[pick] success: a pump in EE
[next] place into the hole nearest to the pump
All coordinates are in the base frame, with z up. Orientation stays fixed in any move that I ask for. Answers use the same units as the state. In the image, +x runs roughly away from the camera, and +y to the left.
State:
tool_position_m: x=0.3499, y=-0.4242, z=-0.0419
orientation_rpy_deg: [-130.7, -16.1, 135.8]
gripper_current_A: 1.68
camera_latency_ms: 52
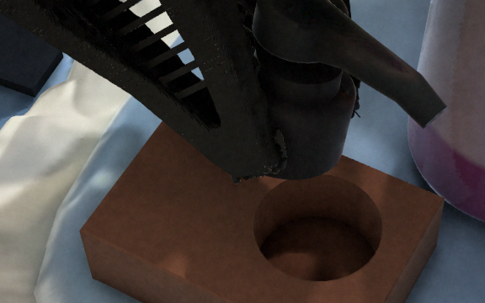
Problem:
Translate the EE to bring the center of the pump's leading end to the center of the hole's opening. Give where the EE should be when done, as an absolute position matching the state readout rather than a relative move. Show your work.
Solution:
Now at x=0.3499, y=-0.4242, z=-0.0419
Move by x=-0.0064, y=-0.0088, z=-0.0310
x: 0.3499 - 0.0064 = 0.3435
y: -0.4242 - 0.0088 = -0.4330
z: -0.0419 - 0.0310 = -0.0729
Answer: x=0.3435, y=-0.4330, z=-0.0729

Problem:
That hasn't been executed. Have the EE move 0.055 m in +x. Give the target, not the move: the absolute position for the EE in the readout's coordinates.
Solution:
x=0.4049, y=-0.4242, z=-0.0419

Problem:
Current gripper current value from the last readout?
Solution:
1.68 A
